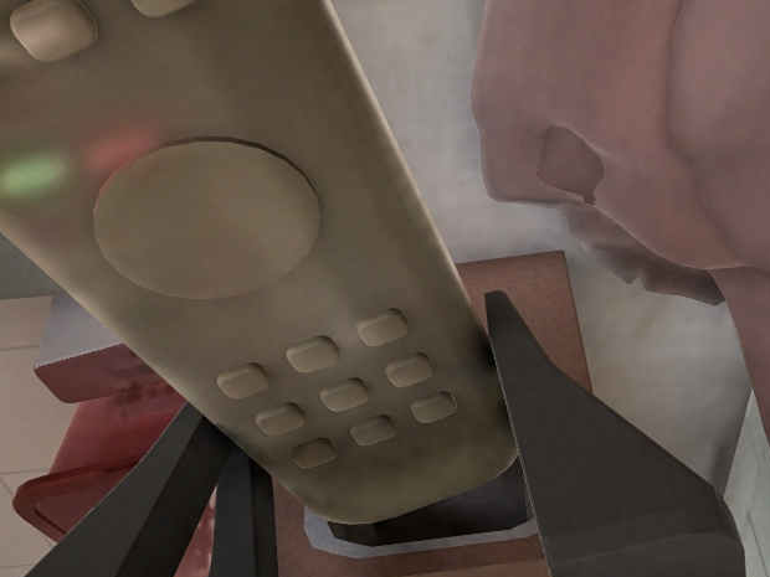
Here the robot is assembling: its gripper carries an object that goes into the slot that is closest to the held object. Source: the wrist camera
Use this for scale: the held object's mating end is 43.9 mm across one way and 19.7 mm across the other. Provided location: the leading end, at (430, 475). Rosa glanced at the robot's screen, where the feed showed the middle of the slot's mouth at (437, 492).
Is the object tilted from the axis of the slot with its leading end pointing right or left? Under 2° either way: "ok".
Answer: Right

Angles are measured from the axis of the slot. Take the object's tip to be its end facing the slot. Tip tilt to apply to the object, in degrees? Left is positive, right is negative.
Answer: +12°

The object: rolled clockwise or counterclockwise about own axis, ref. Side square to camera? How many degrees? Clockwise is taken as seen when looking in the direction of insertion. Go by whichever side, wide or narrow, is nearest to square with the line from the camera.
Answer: 20° clockwise

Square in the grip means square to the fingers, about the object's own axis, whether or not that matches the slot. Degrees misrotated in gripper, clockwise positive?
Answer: -5°

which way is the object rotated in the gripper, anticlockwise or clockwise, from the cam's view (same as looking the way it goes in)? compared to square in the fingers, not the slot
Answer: anticlockwise

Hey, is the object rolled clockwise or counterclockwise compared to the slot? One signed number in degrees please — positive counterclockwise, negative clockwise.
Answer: 8

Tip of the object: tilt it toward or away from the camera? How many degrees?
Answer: Toward, 4°

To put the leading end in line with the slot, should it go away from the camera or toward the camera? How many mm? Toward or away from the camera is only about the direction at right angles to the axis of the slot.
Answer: 0.1 mm away
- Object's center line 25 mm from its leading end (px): (386, 417)
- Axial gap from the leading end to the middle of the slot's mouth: 6.7 mm
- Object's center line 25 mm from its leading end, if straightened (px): (412, 400)
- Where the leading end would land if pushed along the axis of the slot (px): (435, 493)
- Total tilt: 13°
